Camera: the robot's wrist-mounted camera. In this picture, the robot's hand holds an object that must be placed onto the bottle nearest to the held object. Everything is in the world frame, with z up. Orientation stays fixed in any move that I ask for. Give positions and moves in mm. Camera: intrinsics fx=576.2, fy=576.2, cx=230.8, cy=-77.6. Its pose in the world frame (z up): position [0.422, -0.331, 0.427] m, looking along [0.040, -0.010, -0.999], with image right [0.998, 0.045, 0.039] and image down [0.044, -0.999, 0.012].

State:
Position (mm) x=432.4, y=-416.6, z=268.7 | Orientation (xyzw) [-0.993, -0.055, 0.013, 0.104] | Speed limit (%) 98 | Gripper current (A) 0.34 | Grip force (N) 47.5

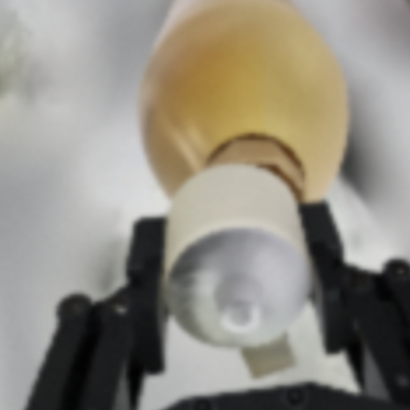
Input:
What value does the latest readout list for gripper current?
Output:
0.34 A

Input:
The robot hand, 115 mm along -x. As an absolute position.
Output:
x=317.4, y=-416.6, z=268.7

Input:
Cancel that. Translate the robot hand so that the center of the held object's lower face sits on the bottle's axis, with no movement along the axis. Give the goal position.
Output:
x=438.9, y=-415.8, z=268.7
